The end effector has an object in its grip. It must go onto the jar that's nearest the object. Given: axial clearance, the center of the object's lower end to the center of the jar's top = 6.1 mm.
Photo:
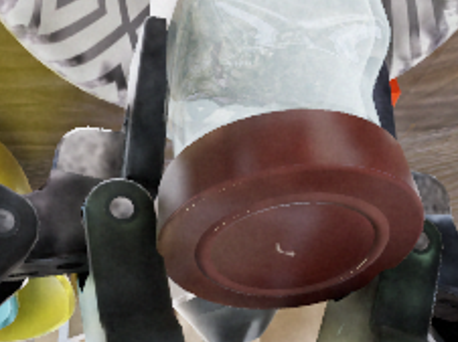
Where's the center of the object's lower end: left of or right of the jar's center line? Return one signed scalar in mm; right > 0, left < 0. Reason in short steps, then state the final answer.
Leading end at (284, 193), jar at (280, 165)
Gap along the axis ≈ 6.1 mm
Pushed straight on, it lands at (280, 165)
Its miss has a component of 0.8 px left
Scale that way ≈ 5.54 px/mm
Offset = 0.8 / 5.54 = 0.1 mm
Answer: -0.1
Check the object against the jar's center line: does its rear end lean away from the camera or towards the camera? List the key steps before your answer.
Leading end at (284, 193)
10 mm back along its center line: (291, 239)
If it were straight, that would be at (292, 243)
The difference has a component of 3.1 px towards the camera
At about 2.48 px/mm, that's 3.1 / 2.48 = 1.2 mm
Its rear end leans asin(1.2 / 10) = 7° that way, so its leading end points away from the camera
Answer: towards
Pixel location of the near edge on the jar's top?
(270, 102)
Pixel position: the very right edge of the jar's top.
(385, 146)
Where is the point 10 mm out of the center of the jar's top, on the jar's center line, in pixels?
(288, 212)
